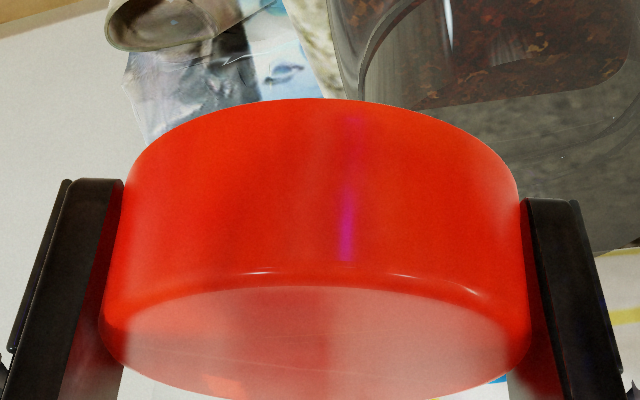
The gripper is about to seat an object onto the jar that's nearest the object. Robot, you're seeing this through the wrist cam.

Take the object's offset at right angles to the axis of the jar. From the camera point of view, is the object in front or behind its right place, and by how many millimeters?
In front, 6 mm
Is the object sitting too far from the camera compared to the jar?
No
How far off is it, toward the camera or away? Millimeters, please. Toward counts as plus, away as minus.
+6 mm
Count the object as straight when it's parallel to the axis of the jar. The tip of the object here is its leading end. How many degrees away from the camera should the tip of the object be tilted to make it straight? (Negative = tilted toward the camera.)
9°
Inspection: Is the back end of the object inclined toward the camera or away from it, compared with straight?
The back end is inclined 9° away from the camera.
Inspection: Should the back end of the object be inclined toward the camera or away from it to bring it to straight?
The back end should be inclined 9° toward the camera.
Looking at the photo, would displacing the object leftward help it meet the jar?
No
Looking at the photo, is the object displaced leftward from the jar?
Yes
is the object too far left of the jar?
yes
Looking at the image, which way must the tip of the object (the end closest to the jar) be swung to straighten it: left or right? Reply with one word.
left
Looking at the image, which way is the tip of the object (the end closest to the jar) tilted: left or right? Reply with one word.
right
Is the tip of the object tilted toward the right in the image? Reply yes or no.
yes
